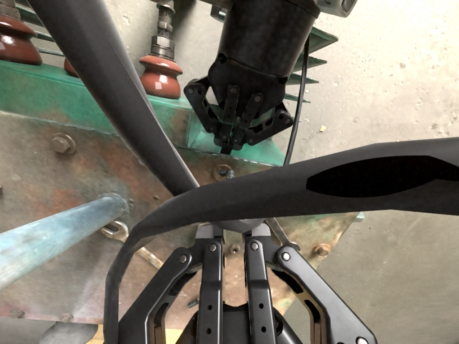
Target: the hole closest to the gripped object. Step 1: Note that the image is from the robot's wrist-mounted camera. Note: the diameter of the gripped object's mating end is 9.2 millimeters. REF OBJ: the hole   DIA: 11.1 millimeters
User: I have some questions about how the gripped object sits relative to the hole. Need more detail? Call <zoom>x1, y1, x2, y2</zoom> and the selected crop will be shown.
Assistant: <zoom>190, 90, 290, 190</zoom>
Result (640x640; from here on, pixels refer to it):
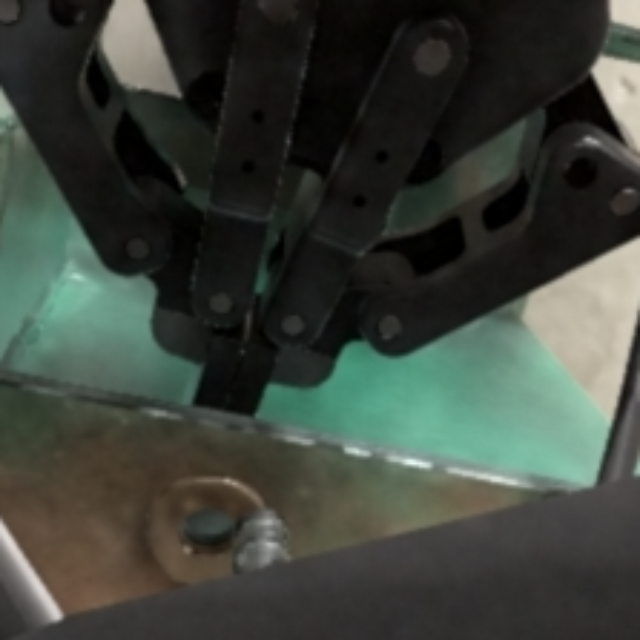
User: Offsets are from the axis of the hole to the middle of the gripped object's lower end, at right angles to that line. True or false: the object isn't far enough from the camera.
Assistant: True
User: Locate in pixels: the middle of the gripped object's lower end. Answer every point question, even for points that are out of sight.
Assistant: x=260, y=530
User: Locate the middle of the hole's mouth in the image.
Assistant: x=208, y=534
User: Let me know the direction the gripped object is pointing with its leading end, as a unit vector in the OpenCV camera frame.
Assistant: [-0.02, -0.52, 0.86]
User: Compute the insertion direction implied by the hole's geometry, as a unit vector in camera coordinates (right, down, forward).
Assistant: [-0.02, -0.48, 0.88]
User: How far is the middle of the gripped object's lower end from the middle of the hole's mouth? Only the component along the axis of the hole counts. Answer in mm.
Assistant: 26.8 mm
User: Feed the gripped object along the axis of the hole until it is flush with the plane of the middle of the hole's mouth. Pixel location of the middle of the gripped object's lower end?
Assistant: x=256, y=459
